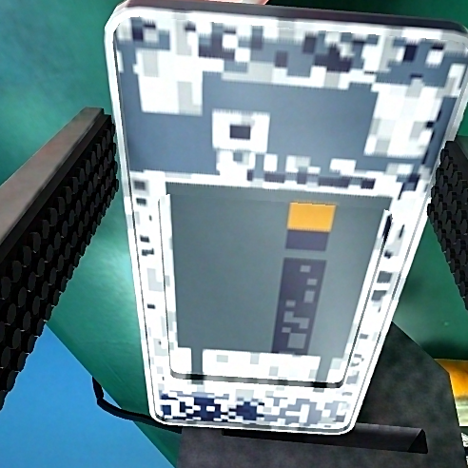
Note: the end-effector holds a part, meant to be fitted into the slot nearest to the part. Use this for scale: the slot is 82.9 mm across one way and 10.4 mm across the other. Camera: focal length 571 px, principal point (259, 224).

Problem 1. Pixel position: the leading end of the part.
(251, 422)

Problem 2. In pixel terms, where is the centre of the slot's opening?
(324, 432)

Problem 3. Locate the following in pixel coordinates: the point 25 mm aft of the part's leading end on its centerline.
(255, 388)

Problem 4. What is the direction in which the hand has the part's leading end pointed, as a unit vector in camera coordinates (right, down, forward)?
[-0.07, 0.74, 0.67]

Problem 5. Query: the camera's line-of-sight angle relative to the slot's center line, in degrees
26.8

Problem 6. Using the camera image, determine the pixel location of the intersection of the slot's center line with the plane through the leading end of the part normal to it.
(325, 430)

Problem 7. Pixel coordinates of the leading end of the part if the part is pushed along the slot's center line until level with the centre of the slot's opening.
(251, 424)

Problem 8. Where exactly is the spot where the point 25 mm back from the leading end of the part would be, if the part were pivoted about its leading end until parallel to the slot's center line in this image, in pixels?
(257, 391)

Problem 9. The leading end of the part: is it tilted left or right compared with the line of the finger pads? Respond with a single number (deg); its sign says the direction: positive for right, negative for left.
-0.5

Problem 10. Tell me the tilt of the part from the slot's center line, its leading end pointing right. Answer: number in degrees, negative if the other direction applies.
2.3

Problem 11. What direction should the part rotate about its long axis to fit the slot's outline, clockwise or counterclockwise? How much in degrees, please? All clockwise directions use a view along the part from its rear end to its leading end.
1.0 degrees clockwise

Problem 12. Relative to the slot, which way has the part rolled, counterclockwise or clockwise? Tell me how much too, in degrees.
1.0 degrees counterclockwise

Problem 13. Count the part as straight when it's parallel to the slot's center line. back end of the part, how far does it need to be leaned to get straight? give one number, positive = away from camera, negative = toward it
-2.8°

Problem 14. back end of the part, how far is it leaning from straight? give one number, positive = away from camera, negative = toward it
+2.8°

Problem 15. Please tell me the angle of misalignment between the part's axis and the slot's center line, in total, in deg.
3.7
